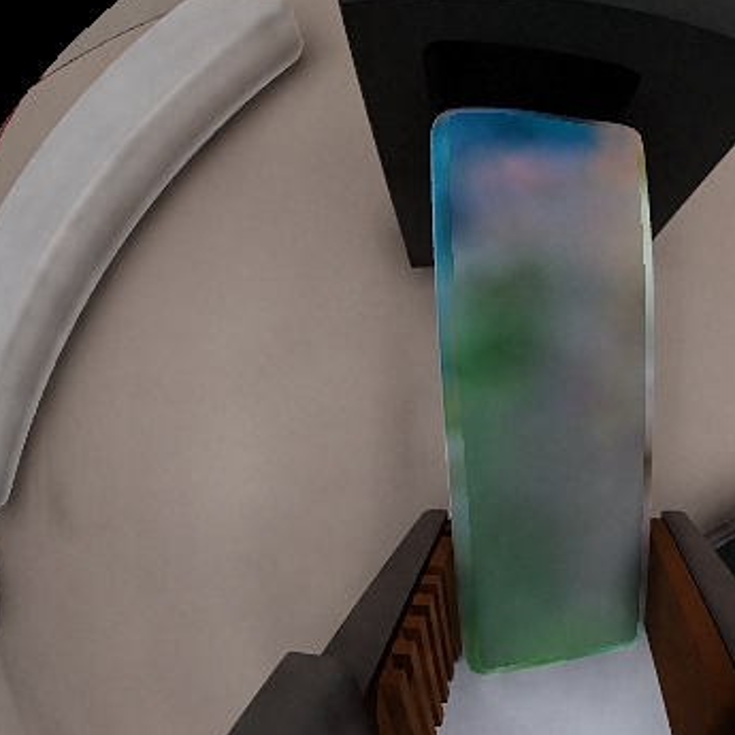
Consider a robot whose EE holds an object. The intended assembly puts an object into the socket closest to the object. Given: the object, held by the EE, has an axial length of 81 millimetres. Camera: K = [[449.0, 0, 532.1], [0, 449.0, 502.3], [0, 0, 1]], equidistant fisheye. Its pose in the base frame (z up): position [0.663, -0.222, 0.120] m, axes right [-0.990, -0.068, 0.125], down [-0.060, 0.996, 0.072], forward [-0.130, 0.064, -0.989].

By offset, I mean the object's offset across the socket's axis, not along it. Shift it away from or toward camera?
Toward
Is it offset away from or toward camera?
Away
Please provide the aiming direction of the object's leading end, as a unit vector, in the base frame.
[0.13, -0.98, 0.16]
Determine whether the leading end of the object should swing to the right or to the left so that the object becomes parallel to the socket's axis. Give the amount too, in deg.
1° right
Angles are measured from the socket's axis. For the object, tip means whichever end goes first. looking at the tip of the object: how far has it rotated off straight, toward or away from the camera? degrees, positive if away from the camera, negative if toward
-9°
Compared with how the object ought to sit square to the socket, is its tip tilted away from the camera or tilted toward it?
Toward it
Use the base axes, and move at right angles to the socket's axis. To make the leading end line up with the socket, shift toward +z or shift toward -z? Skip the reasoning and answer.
+z
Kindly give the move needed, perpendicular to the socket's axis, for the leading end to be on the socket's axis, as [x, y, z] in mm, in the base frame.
[1.3, 0.1, 4.8]
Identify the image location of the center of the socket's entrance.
[528, 99]
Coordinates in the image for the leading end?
[533, 142]
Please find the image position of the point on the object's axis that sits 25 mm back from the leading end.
[541, 283]
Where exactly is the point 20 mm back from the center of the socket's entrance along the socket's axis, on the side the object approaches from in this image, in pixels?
[531, 192]
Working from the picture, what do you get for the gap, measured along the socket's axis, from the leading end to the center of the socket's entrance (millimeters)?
5.8
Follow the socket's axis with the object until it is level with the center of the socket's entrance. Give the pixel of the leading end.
[533, 119]
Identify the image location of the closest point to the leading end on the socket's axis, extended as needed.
[529, 123]
